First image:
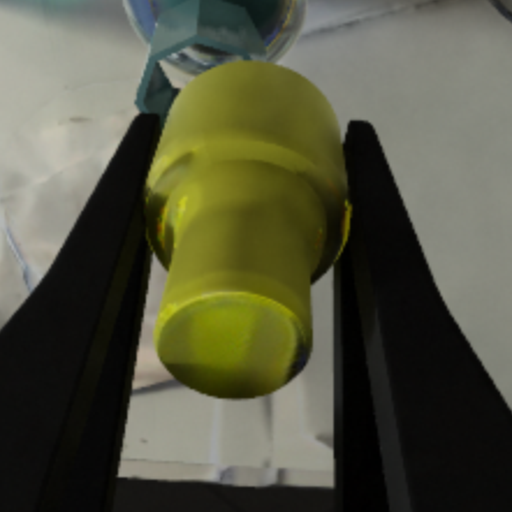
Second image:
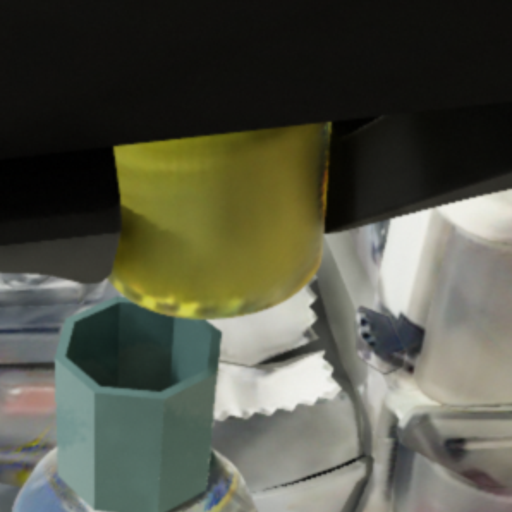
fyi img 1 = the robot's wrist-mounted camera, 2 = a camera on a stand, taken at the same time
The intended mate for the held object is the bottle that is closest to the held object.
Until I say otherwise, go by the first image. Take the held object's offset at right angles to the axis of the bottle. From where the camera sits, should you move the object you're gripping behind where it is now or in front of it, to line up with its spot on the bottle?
In front
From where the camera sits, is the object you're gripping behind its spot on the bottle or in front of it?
Behind
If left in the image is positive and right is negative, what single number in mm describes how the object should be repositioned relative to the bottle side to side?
+8.5 mm
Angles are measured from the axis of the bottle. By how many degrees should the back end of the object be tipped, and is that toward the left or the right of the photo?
4°, toward the right.
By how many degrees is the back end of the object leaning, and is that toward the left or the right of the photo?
4°, toward the left.
